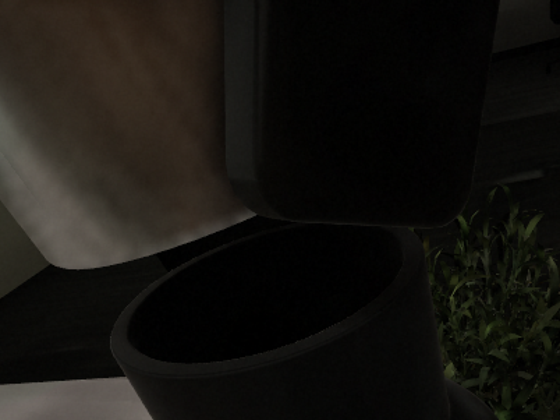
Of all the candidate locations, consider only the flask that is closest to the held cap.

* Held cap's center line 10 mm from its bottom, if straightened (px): (221, 68)
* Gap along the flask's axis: 16.7 mm
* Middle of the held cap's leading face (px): (250, 157)
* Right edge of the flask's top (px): (415, 230)

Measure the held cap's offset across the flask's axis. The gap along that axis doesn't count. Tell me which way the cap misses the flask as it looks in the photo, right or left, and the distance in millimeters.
Right, 3.8 millimeters

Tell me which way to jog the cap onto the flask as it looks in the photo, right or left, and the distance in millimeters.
Left, 3.8 millimeters

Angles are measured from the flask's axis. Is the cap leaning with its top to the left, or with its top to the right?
Top to the left
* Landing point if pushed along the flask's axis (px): (289, 274)
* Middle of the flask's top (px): (264, 280)
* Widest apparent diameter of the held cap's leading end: 454 px
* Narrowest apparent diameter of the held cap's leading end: 87 px
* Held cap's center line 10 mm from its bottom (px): (212, 72)
